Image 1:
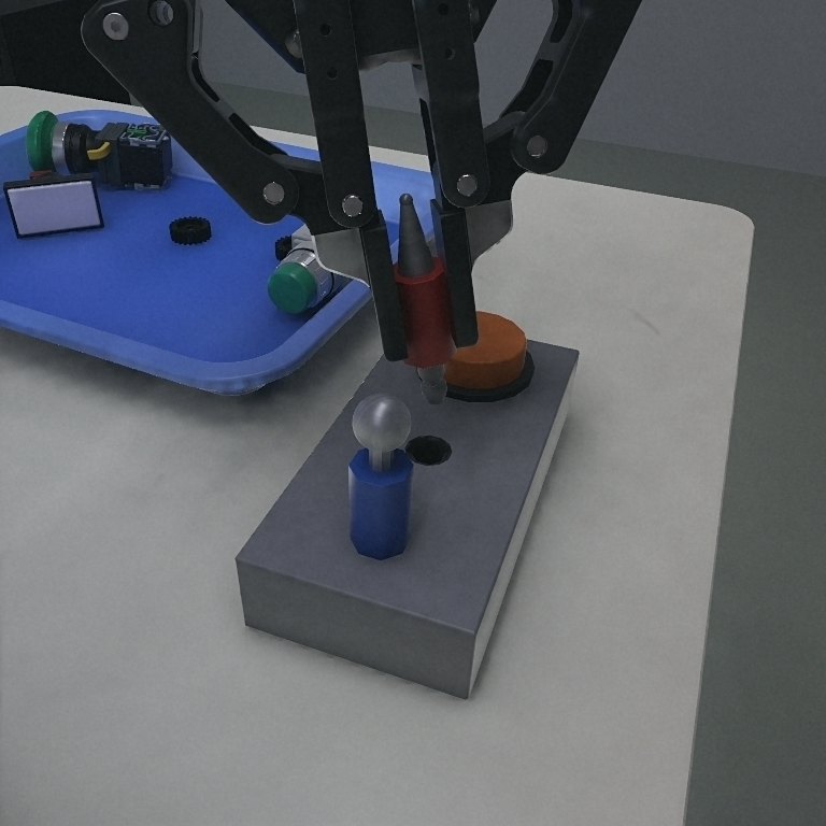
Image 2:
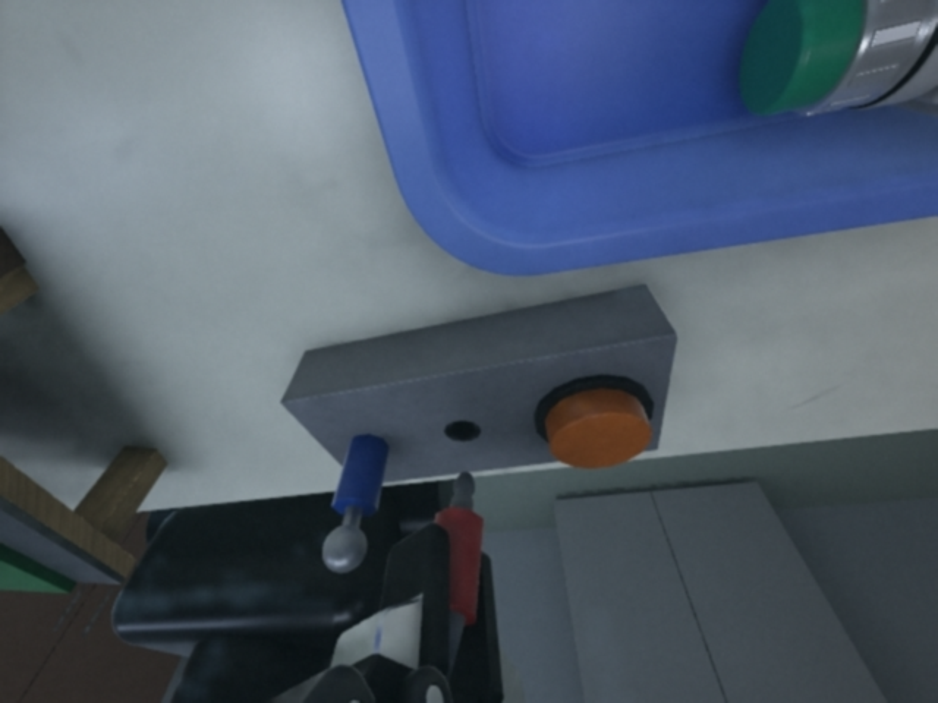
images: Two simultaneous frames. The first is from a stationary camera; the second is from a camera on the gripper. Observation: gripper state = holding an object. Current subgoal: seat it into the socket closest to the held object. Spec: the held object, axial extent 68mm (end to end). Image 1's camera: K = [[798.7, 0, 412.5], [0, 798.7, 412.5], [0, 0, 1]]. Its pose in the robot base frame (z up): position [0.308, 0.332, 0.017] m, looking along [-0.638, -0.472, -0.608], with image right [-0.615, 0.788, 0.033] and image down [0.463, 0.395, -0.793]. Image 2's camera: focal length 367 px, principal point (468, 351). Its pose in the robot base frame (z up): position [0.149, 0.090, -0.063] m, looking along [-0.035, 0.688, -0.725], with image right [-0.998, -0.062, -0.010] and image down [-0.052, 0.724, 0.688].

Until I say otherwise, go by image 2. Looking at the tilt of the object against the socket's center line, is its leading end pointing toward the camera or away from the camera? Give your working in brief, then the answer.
Leading end at (466, 475)
30 mm back along its center line: (454, 557)
If it were straight, that would be at (464, 563)
The difference has a component of 4.2 px toward the camera
At about 1.05 px/mm, that's 4.2 / 1.05 = 4.0 mm
Its rear end leans asin(4.0 / 30) = 8° that way, so its leading end points away from the camera
Final answer: Away
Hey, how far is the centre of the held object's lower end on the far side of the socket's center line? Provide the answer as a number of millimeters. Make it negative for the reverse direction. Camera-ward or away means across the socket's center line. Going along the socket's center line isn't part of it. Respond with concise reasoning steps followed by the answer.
Image 2: leading end at (466, 475), socket at (462, 431)
Image 1: leading end at (435, 400), socket at (428, 450)
Let g be the gap along the axis, d the offset away from image 2's camera, and s the offset to the right in image 2
s ≈ 1.7 mm
In image 2 it looks 16.3 mm out along the axis: 0.83 g + 0.56 d = 16.3
In image 1 it looks 15.5 mm out along the axis: 0.77 g - 0.35 d + 0.54 s = 15.5
Solving: g = 19.2 mm, d = 0.6 mm
Final answer: 0.6
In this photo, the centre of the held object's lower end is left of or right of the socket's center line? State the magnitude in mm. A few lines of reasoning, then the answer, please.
Leading end at (466, 475), socket at (462, 431)
Gap along the axis ≈ 19.3 mm
Pushed straight in, it lands at (466, 432)
Its miss has a component of 4.2 px right
Scale that way ≈ 2.4 px/mm
Offset = 4.2 / 2.4 = 1.8 mm
Final answer: Right, 1.8 mm
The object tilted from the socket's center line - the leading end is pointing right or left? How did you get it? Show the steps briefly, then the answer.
Leading end at (466, 475)
30 mm back along its center line: (454, 557)
If it were straight, that would be at (464, 563)
The difference has a component of 9.7 px left
At about 3.16 px/mm, that's 9.7 / 3.16 = 3.1 mm
Its rear end leans asin(3.1 / 30) = 6° that way, so its leading end points right
Final answer: Right
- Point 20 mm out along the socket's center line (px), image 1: (431, 400)
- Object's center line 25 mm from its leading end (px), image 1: (425, 332)
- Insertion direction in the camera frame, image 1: [-0.03, 0.79, 0.61]
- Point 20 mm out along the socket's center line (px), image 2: (461, 476)
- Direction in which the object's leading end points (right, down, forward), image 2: [0.11, -0.58, 0.81]
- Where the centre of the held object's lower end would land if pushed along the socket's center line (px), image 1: (432, 448)
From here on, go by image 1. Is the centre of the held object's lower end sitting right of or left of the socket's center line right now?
Right
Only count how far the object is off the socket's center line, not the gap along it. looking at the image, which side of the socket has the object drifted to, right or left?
right
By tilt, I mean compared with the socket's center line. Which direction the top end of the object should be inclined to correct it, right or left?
It should be inclined to the right.
